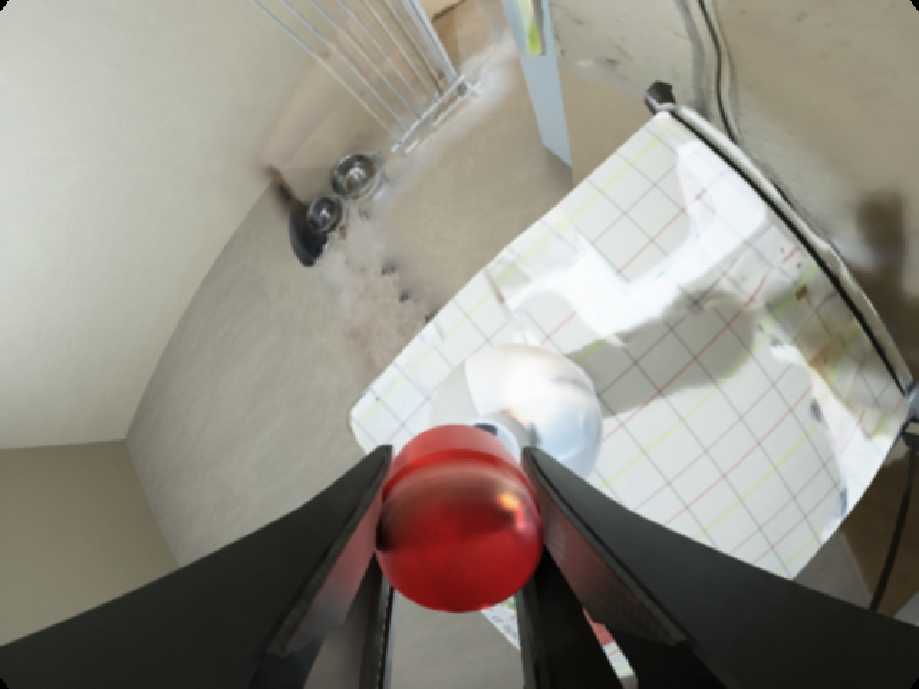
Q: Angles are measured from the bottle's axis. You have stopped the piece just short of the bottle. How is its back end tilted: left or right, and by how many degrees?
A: Right, 22°
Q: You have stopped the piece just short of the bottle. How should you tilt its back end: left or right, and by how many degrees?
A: Left, 22°
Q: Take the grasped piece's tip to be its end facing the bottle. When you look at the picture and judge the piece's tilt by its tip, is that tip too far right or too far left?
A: The tip is too far left.
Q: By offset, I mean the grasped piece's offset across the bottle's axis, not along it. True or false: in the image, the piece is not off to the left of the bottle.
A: True
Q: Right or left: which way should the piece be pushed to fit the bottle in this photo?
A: It should be pushed to the left.
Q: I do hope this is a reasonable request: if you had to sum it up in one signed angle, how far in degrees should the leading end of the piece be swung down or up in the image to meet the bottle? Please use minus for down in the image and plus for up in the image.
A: -3°
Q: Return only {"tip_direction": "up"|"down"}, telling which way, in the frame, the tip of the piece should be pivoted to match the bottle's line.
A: {"tip_direction": "down"}
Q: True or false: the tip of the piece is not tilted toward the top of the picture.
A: False
